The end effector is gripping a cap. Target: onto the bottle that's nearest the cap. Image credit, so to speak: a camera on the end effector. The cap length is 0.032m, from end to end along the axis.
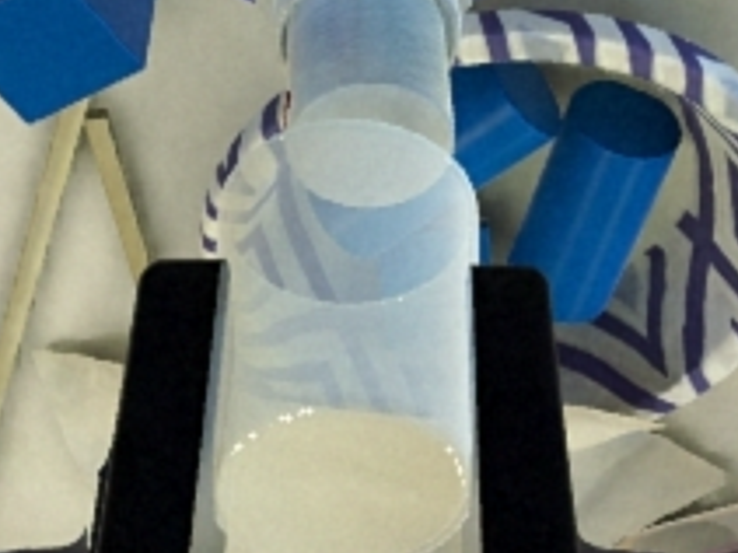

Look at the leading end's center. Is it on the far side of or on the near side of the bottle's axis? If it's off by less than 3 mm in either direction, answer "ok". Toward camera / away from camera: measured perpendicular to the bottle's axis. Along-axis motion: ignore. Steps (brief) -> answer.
Leading end at (348, 217), bottle at (370, 149)
Gap along the axis ≈ 11.1 mm
Pushed straight on, it lands at (348, 138)
Its miss has a component of 11.4 px to the near side
Scale that way ≈ 7.37 px/mm
Offset = 11.4 / 7.37 = 1.5 mm
Answer: ok
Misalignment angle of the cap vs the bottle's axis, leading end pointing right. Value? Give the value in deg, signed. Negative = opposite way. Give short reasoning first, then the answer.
Leading end at (348, 217)
30 mm back along its center line: (341, 481)
If it were straight, that would be at (349, 487)
The difference has a component of 7.3 px left
At about 12.64 px/mm, that's 7.3 / 12.64 = 0.6 mm
Its rear end leans asin(0.6 / 30) = 1° that way, so its leading end points right
Answer: 1
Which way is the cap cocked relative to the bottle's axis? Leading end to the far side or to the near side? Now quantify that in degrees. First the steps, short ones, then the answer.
Leading end at (348, 217)
30 mm back along its center line: (341, 481)
If it were straight, that would be at (349, 487)
The difference has a component of 6.6 px to the near side
At about 7.77 px/mm, that's 6.6 / 7.77 = 0.8 mm
Its rear end leans asin(0.8 / 30) = 2° that way, so its leading end points to the far side
Answer: far side, 2°
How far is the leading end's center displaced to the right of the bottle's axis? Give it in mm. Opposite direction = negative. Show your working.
Leading end at (348, 217), bottle at (370, 149)
Gap along the axis ≈ 11.1 mm
Pushed straight on, it lands at (348, 138)
Its miss has a component of 21.5 px left
Scale that way ≈ 9.94 px/mm
Offset = 21.5 / 9.94 = 2.2 mm
Answer: -2.2
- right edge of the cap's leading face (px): (477, 216)
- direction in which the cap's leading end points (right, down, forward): [-0.04, -0.57, 0.82]
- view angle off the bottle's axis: 43°
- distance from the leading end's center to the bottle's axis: 2.7 mm
